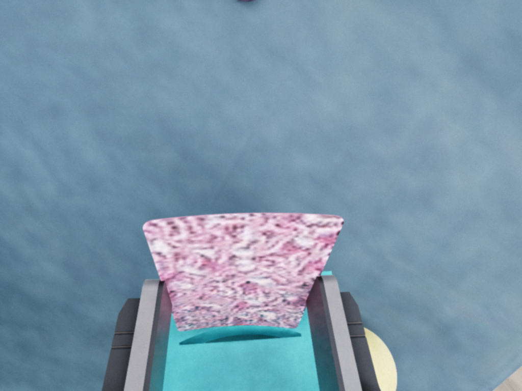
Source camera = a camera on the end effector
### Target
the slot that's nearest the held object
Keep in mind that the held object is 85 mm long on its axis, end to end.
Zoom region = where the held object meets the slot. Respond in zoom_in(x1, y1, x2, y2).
zoom_in(160, 140, 400, 380)
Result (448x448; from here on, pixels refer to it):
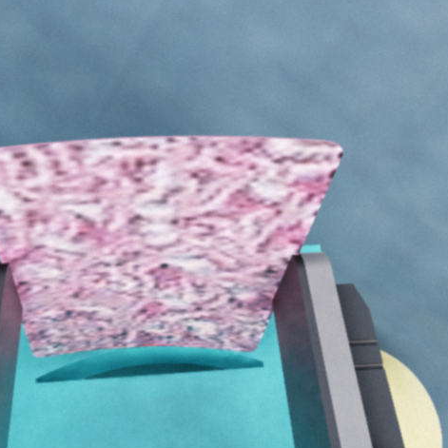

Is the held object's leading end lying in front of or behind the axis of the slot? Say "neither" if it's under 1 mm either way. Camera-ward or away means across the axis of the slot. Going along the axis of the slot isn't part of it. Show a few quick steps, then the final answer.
Leading end at [146, 350], slot at [149, 360]
Gap along the axis ≈ 9.0 mm
Pushed straight in, it lands at [149, 362]
Its miss has a component of 1.7 px toward the viewer
Scale that way ≈ 3.88 px/mm
Offset = 1.7 / 3.88 = 0.4 mm
Answer: neither

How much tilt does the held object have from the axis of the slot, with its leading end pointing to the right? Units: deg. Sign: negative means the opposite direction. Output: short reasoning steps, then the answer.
Leading end at [146, 350]
50 mm back along its center line: [153, 256]
If it were straight, that would be at [123, 259]
The difference has a component of 30.4 px to the right
At about 5.37 px/mm, that's 30.4 / 5.37 = 5.7 mm
Its back end leans asin(5.7 / 50) = 7° that way, so its leading end points to the left
Answer: -7
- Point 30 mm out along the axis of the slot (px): [138, 316]
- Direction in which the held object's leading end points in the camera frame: [-0.08, 0.67, 0.74]
